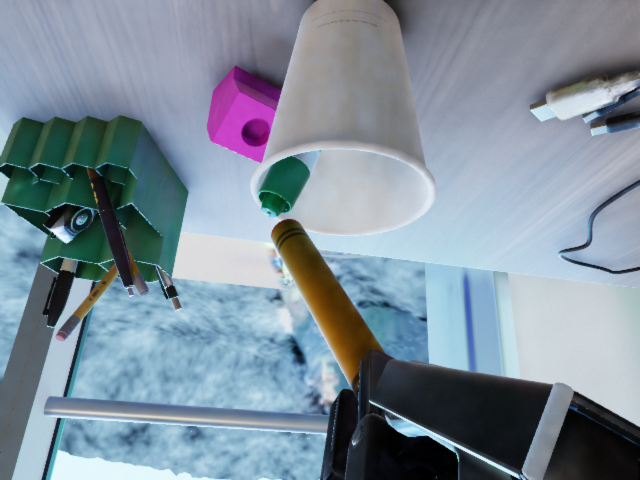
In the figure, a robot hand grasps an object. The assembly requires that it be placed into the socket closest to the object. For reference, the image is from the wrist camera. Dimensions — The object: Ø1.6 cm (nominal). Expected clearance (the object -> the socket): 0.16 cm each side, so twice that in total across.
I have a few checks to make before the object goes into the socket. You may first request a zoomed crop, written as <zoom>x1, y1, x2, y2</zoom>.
<zoom>110, 50, 370, 310</zoom>
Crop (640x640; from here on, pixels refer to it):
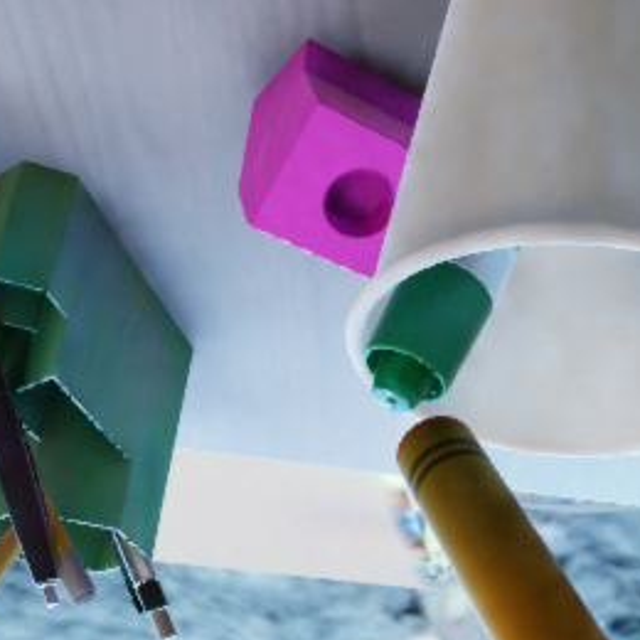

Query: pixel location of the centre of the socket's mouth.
[360, 203]

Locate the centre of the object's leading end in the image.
[434, 449]

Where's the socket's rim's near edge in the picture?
[346, 171]

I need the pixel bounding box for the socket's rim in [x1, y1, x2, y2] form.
[323, 168, 397, 237]

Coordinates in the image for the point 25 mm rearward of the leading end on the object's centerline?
[478, 523]

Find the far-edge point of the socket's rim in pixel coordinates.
[373, 234]

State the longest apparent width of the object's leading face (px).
81 px

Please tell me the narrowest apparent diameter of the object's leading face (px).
64 px

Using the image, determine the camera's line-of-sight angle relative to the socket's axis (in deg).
28 degrees

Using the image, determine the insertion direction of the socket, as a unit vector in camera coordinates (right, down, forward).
[-0.30, -0.60, 0.74]

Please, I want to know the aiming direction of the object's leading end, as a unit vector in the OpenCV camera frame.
[-0.37, -0.54, 0.76]

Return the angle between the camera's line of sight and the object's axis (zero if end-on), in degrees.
38 degrees

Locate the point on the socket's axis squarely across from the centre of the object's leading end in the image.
[467, 434]

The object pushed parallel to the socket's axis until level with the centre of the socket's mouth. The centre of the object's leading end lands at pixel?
[335, 215]

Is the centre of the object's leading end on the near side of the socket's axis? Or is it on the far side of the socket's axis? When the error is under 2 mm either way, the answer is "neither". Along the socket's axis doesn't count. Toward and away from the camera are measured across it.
neither

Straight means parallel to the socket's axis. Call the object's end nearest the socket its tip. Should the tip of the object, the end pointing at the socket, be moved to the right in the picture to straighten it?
Yes

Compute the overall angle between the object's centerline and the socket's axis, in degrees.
5 degrees
